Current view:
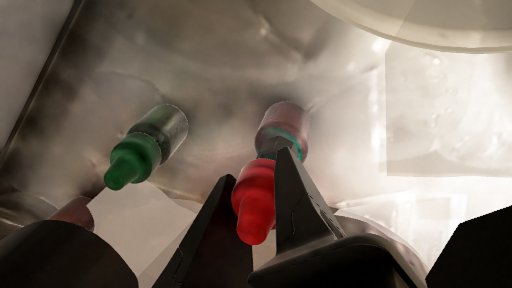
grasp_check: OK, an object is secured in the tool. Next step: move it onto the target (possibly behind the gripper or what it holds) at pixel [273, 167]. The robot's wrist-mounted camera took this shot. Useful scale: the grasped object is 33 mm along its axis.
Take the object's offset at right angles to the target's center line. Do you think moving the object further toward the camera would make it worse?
Yes

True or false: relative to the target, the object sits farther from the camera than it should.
False
